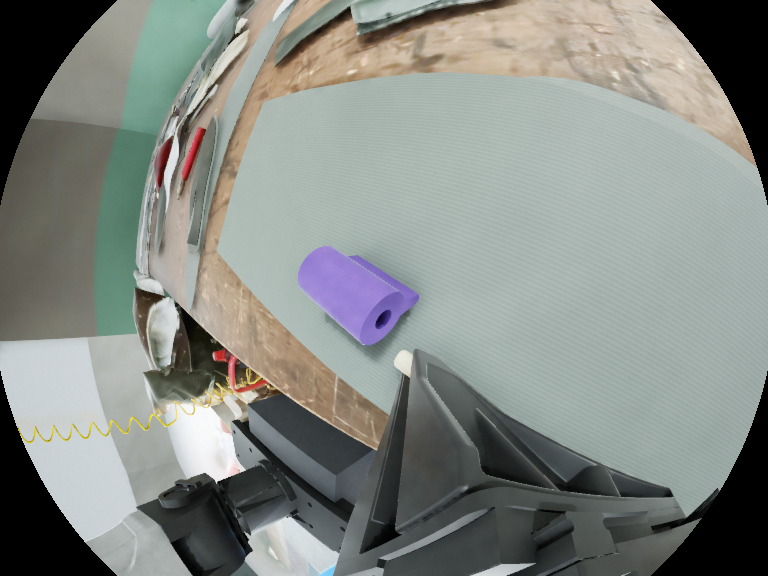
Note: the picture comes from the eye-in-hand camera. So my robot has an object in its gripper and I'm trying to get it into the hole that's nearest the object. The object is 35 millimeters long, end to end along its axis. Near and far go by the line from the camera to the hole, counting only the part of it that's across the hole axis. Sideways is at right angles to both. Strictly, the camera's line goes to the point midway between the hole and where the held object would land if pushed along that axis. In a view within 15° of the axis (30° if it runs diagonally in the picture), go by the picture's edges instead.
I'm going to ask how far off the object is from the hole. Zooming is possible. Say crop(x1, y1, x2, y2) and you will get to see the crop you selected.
crop(340, 290, 440, 390)
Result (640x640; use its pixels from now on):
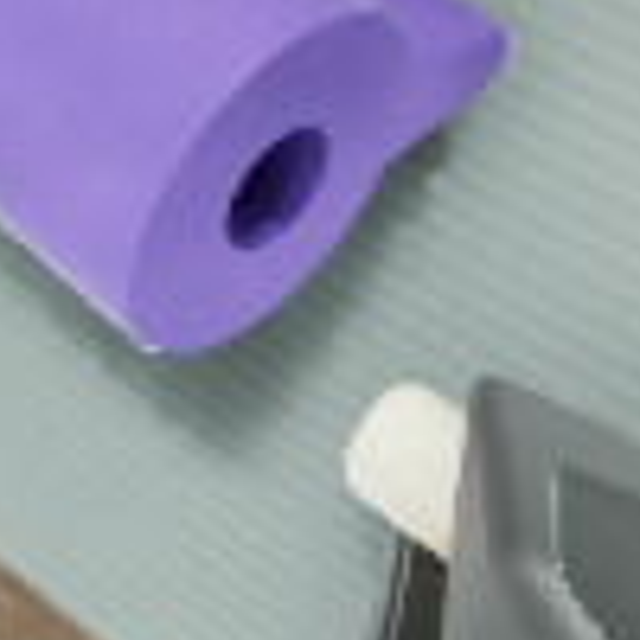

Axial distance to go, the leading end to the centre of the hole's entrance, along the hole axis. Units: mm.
13 mm

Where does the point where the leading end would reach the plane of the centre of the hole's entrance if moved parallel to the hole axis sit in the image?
(228, 307)

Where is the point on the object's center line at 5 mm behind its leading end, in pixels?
(431, 468)

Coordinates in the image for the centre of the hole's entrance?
(278, 189)

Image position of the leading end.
(372, 422)

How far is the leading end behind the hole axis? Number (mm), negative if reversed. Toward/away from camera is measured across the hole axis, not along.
+5

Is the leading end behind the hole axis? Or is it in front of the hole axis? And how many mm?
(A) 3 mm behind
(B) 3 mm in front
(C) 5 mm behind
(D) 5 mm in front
C
